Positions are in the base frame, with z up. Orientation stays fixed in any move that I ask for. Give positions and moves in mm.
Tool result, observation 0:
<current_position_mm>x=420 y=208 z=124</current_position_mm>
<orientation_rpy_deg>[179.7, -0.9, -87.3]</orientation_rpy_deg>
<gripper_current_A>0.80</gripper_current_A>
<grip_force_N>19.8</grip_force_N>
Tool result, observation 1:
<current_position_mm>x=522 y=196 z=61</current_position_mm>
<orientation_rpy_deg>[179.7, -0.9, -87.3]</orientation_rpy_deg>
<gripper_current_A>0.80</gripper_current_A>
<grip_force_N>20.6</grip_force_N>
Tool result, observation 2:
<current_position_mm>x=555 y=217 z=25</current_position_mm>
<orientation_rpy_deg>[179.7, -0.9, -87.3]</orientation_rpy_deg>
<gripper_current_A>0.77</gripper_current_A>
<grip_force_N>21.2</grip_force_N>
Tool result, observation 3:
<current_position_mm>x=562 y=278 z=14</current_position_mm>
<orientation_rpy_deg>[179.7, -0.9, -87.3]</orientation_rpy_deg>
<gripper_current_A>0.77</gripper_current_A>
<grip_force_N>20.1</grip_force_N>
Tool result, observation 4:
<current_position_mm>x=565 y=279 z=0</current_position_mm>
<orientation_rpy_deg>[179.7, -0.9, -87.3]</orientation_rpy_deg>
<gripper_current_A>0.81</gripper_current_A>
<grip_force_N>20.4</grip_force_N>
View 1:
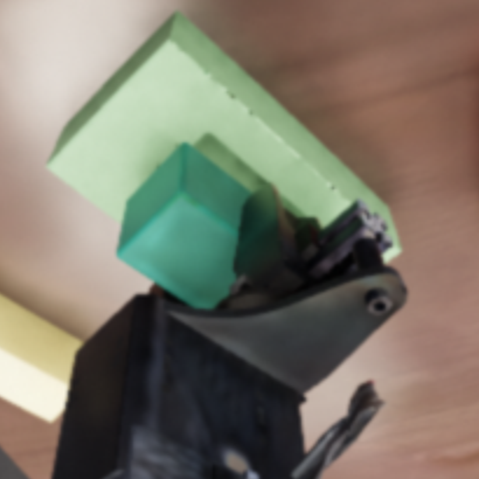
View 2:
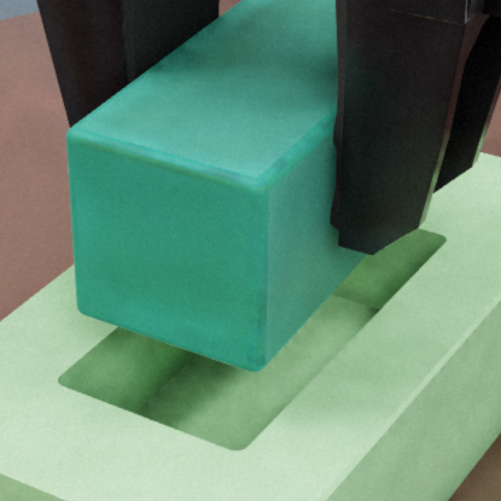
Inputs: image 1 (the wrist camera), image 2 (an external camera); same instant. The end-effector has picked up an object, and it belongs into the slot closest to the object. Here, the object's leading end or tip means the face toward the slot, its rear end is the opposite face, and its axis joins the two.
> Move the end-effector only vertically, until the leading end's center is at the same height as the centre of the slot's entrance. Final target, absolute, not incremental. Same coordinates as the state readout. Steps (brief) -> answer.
Now at x=565 y=279 z=0
Move by x=0 y=0 z=-8
x: 565 + 0 = 565
y: 279 + 0 = 279
z: 0 - 8 = -8
Final answer: x=565 y=279 z=-8
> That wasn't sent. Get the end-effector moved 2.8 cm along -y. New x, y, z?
x=565 y=251 z=0
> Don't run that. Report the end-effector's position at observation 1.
x=522 y=196 z=61
